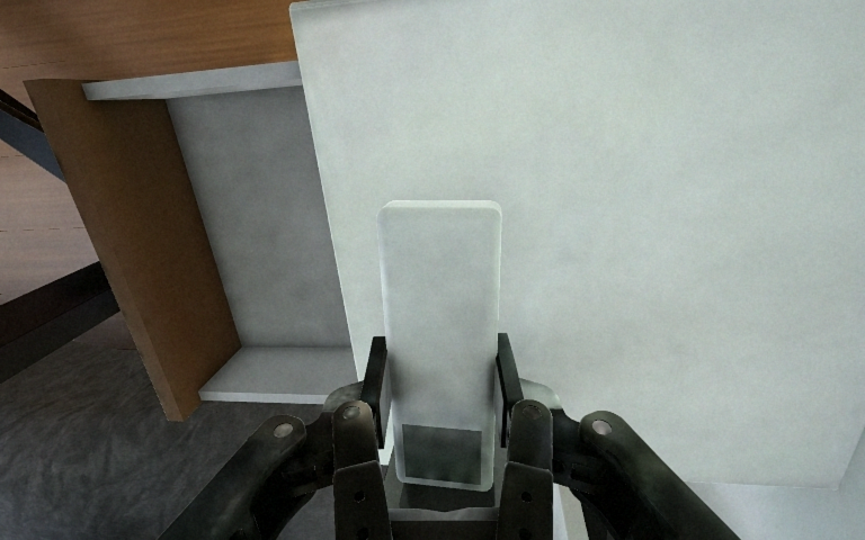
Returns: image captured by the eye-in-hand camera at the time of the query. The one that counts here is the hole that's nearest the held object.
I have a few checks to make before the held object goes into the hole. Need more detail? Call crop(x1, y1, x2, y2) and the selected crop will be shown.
crop(110, 10, 640, 540)
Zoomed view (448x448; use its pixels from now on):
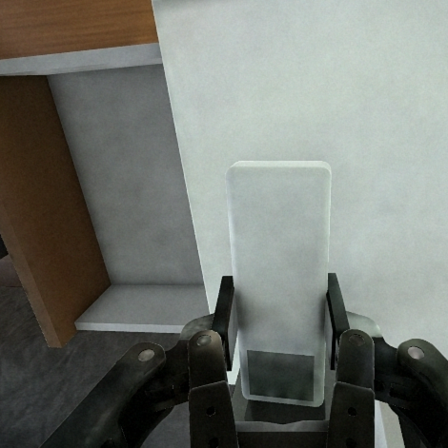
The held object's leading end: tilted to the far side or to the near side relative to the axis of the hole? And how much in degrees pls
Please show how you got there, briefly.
If it were straight, the held object would be seen about 41° from end-on
It's seen about 42° from end-on
Its back end leans 42 - 41 = 1° to the far side, so its leading end points to the near side
Final answer: Near side, 1°
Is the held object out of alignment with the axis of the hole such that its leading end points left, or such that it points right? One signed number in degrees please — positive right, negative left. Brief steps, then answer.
Leading end at [283, 392]
50 mm back along its center line: [281, 312]
If it were straight, that would be at [273, 314]
The difference has a component of 8.8 px right
At about 2.12 px/mm, that's 8.8 / 2.12 = 4.2 mm
Its back end leans asin(4.2 / 50) = 5° that way, so its leading end points left
Final answer: -5
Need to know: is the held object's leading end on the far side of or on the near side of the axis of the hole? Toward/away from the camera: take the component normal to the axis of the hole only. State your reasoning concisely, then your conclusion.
Leading end at [283, 392], hole at [285, 409]
Gap along the axis ≈ 10.9 mm
Pushed straight in, it lands at [285, 406]
Its miss has a component of 2.9 px to the far side
Scale that way ≈ 1.66 px/mm
Offset = 2.9 / 1.66 = 1.7 mm
Final answer: Far side
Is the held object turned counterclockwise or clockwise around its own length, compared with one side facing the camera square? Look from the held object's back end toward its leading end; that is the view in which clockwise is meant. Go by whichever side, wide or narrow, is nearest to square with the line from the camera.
Clockwise
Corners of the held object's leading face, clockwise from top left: [249, 376], [322, 383], [321, 409], [243, 400]
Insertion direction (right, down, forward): [0.11, 0.92, 0.38]
